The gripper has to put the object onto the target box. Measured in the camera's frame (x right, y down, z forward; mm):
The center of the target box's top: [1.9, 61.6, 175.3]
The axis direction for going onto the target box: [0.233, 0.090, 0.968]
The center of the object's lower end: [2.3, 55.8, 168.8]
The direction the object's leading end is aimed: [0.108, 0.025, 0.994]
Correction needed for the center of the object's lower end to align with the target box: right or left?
left
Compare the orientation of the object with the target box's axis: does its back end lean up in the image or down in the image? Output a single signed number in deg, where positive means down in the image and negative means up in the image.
4
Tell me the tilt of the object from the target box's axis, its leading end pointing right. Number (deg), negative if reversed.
-7
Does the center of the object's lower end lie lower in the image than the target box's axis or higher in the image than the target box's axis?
higher
